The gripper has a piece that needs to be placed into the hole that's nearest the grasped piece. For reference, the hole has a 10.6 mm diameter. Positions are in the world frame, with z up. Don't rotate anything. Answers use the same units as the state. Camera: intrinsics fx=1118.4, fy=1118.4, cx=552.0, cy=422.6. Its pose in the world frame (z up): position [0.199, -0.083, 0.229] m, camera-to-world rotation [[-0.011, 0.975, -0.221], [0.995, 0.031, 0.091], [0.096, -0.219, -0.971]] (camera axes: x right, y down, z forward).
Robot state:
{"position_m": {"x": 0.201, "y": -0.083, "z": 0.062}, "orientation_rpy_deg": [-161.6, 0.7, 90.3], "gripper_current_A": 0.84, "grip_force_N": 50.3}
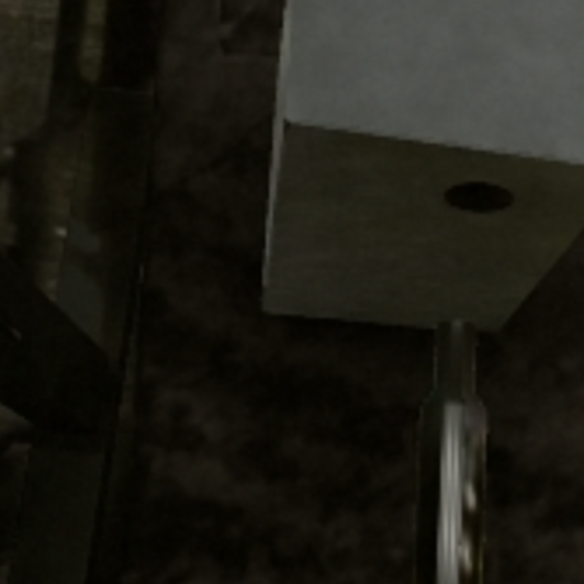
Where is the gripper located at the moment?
{"x": 0.201, "y": -0.083, "z": 0.062}
